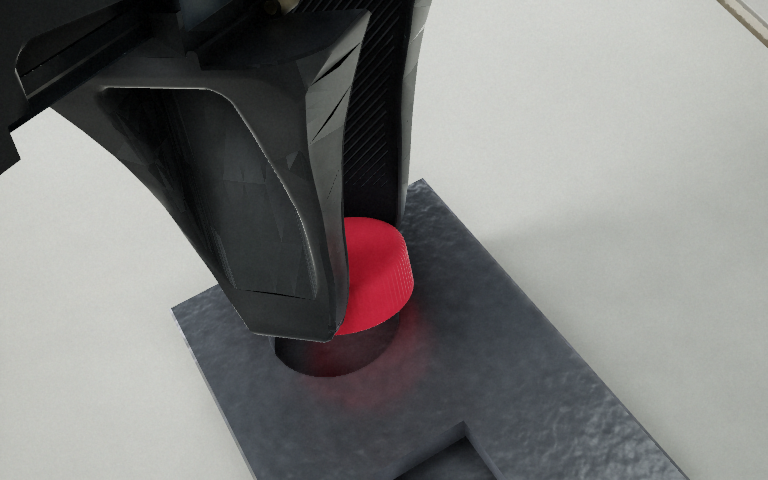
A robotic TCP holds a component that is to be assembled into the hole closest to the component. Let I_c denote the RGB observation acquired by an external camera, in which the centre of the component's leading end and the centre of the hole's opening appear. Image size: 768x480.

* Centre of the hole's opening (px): (333, 318)
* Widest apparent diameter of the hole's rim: 134 px
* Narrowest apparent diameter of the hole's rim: 108 px
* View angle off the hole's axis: 36.3°
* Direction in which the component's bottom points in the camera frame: [0.18, 0.82, 0.54]
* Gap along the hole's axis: 6 mm
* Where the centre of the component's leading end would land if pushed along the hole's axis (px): (352, 308)

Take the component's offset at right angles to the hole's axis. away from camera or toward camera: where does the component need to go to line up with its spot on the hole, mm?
toward camera, 1 mm

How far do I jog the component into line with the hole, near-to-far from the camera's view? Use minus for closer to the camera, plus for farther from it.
-1 mm

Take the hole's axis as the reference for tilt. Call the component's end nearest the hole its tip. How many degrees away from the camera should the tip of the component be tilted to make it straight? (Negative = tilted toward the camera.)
17.1°
